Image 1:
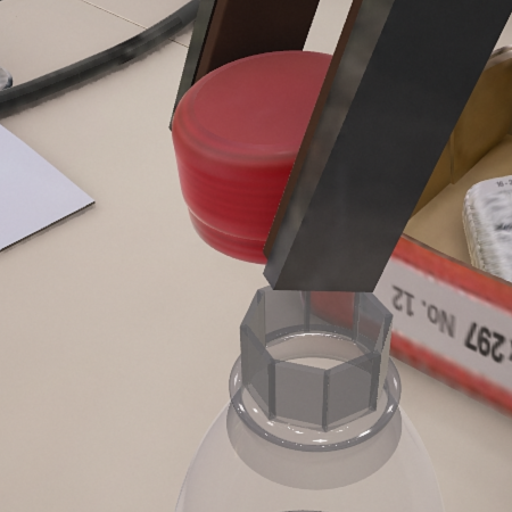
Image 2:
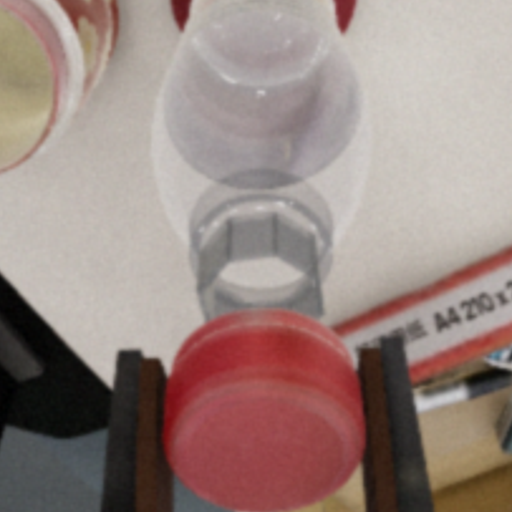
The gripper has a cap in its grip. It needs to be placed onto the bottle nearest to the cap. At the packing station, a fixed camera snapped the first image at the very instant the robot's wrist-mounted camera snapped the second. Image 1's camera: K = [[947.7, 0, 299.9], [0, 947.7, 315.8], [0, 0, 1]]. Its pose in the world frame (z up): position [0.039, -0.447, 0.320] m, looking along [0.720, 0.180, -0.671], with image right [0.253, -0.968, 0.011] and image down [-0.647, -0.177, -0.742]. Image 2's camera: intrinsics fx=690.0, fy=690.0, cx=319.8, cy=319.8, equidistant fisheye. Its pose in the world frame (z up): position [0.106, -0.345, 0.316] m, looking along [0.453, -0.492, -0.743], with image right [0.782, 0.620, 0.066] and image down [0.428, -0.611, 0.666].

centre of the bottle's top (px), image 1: (317, 320)
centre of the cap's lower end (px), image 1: (291, 199)
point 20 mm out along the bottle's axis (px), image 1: (320, 229)
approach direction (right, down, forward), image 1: [-0.01, 0.74, 0.67]
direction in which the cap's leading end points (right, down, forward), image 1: [0.09, 0.72, 0.69]
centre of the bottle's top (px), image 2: (261, 303)
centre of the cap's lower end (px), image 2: (262, 382)
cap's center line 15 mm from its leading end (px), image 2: (264, 444)
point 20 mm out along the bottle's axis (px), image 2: (261, 373)
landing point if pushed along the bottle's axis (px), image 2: (262, 284)
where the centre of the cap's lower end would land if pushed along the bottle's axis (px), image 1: (290, 326)

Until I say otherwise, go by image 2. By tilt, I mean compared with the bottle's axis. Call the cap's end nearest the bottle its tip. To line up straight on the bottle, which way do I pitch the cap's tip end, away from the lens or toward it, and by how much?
Toward the lens, 6°

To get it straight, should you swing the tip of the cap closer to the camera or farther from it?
closer

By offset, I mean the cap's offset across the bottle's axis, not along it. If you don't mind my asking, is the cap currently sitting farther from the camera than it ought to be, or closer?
closer
